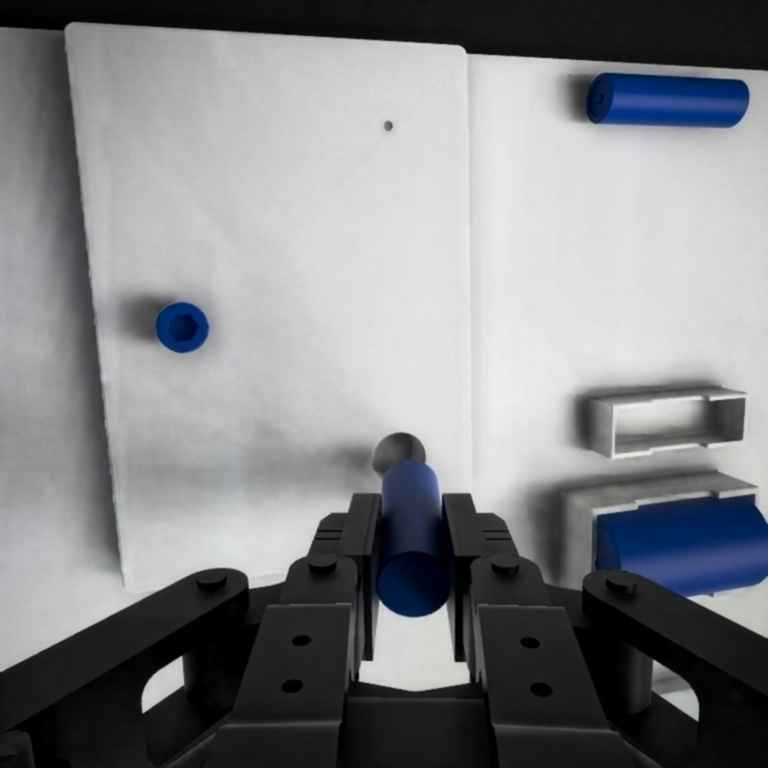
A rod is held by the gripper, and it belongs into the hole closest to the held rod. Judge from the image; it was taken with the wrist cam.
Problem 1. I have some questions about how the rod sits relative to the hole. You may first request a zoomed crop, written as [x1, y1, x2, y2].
[370, 420, 590, 640]
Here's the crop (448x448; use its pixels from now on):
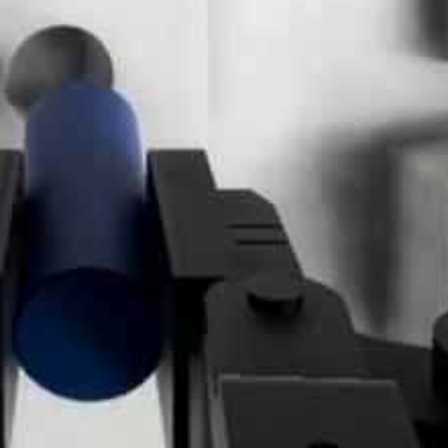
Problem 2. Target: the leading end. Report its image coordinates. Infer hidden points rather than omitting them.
(81, 133)
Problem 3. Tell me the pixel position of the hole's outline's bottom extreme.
(59, 135)
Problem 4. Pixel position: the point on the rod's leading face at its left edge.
(24, 130)
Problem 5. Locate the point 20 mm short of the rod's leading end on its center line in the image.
(84, 201)
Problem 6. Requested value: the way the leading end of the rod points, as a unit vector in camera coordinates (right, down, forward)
[0.03, -0.28, 0.96]
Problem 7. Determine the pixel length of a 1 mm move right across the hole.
6.5
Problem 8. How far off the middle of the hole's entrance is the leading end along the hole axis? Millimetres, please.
12 mm
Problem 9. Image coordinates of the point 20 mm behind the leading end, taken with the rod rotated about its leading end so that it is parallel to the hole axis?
(126, 181)
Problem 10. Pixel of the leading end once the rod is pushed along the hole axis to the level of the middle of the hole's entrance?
(59, 108)
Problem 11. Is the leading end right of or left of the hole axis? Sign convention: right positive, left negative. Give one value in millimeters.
0
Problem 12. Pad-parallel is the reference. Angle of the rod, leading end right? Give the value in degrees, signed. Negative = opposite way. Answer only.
-1
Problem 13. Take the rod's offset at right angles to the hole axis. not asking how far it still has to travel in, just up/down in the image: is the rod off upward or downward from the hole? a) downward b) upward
a
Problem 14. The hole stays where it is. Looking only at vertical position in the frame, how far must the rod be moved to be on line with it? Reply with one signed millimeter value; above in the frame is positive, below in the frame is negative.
+4 mm
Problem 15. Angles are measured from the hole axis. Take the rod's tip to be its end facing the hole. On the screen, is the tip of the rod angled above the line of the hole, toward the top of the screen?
Yes
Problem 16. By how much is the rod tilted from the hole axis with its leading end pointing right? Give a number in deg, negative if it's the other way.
15
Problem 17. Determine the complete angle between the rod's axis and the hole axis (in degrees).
17°
